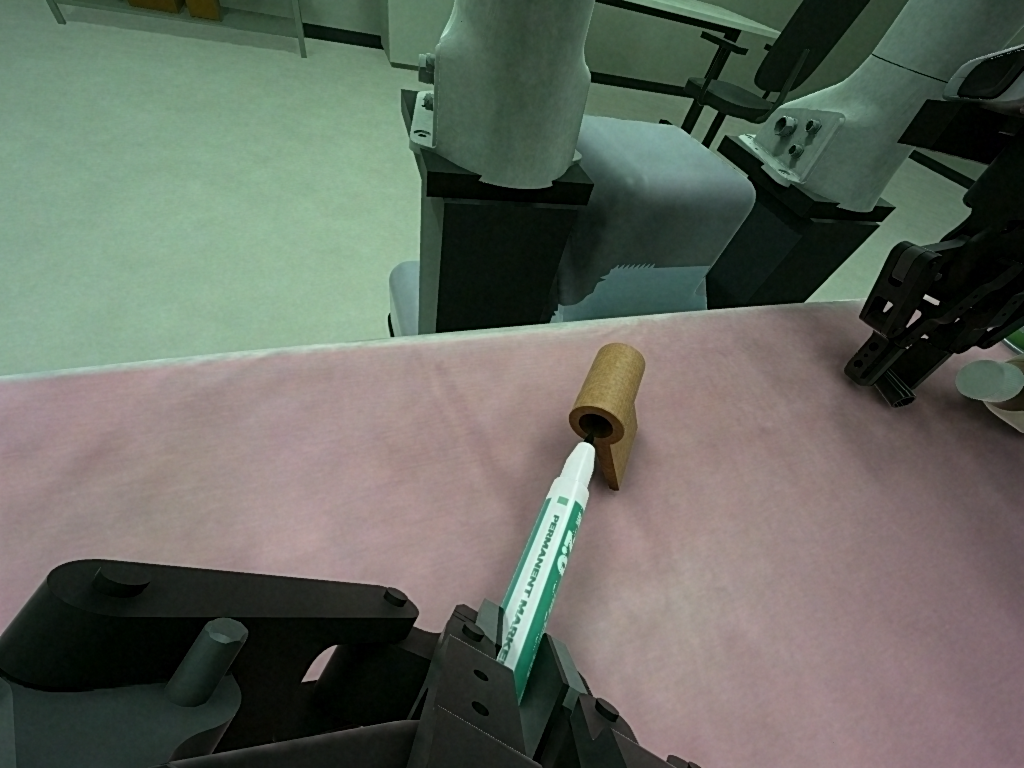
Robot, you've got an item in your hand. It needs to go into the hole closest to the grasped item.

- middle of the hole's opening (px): (595,426)
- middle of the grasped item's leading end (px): (591,433)
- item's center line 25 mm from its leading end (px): (575,476)
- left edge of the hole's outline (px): (579,419)
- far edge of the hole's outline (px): (591,436)
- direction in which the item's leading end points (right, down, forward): [0.41, -0.65, 0.65]
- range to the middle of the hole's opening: 18.6 cm
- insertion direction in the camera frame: [0.41, -0.65, 0.63]
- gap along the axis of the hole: 2.4 mm
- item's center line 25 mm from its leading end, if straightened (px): (574,476)
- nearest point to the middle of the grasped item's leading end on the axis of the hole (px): (594,429)
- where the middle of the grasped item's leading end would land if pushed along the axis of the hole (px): (593,429)
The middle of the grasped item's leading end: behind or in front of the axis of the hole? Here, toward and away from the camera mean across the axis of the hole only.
behind
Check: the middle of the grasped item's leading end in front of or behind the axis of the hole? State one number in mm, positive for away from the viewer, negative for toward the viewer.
+3.0
